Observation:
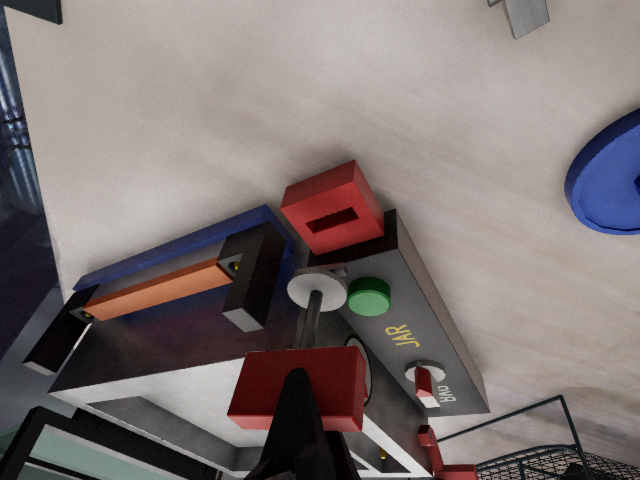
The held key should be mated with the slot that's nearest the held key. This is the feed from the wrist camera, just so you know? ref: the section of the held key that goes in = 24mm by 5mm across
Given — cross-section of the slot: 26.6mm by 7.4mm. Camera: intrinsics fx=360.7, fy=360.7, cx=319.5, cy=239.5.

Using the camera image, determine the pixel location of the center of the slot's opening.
(331, 220)
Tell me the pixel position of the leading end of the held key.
(321, 267)
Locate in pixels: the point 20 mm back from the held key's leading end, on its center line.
(314, 303)
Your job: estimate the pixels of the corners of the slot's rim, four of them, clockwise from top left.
(305, 223), (351, 207), (358, 218), (312, 233)
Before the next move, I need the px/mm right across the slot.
1.9
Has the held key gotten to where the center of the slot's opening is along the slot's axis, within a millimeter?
No
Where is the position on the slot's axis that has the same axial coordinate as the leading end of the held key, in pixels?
(325, 268)
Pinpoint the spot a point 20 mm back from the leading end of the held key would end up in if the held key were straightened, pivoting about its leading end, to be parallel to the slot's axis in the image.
(316, 303)
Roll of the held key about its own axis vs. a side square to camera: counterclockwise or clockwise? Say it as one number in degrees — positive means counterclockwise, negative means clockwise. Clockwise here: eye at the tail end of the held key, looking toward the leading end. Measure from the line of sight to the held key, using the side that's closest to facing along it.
27
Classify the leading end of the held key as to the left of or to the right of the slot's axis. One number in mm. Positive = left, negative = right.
1.6
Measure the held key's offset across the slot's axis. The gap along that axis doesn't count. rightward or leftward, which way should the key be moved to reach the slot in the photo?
rightward
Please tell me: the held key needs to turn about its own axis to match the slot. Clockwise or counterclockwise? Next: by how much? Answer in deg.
Counterclockwise, 9°
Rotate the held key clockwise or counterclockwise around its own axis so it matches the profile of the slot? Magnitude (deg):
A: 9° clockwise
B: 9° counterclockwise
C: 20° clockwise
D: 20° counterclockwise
B
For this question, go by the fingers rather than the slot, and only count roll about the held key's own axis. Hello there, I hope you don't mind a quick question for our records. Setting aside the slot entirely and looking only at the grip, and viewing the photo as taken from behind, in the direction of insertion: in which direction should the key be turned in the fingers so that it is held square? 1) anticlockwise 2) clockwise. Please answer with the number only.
1
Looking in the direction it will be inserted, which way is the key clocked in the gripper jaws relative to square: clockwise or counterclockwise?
Clockwise
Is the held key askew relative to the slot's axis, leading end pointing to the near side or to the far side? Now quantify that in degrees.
Far side, 1°
